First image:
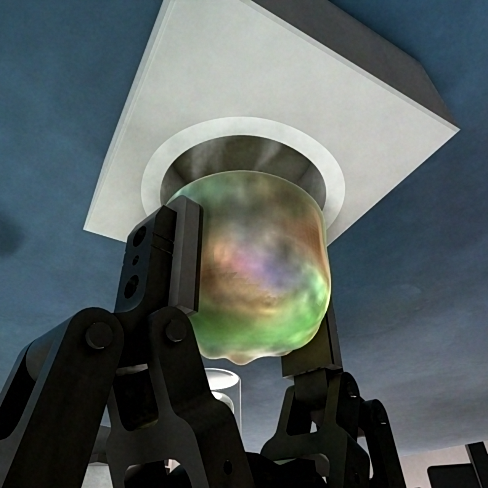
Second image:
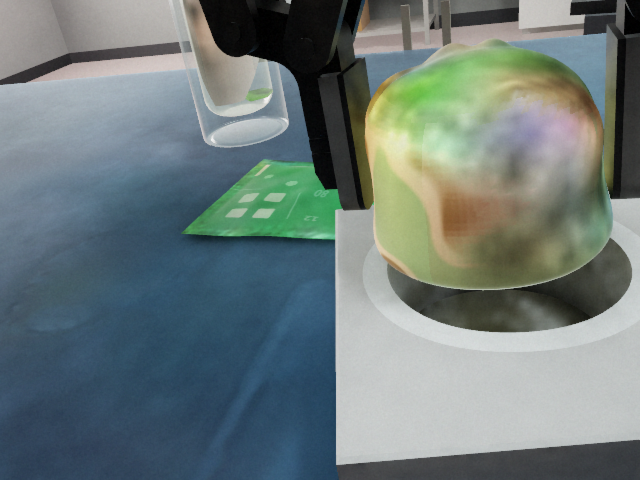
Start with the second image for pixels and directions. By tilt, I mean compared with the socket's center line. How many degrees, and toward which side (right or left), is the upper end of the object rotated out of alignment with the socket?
2.9° to the left

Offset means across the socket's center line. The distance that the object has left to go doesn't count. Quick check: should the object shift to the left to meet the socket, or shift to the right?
It should shift to the right.

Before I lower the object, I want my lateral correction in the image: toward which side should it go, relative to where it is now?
The right.

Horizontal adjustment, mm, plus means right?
4 mm

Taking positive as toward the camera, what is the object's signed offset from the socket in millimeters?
-5 mm

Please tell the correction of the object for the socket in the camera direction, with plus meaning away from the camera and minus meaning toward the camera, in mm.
-5 mm

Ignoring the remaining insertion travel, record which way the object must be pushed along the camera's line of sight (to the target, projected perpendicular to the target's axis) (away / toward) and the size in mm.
Toward, 5 mm

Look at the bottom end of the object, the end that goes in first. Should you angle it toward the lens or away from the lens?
away

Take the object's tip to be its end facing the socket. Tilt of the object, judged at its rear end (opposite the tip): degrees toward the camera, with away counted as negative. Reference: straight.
-3.0°

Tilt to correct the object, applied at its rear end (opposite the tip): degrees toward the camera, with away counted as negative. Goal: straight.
3.0°
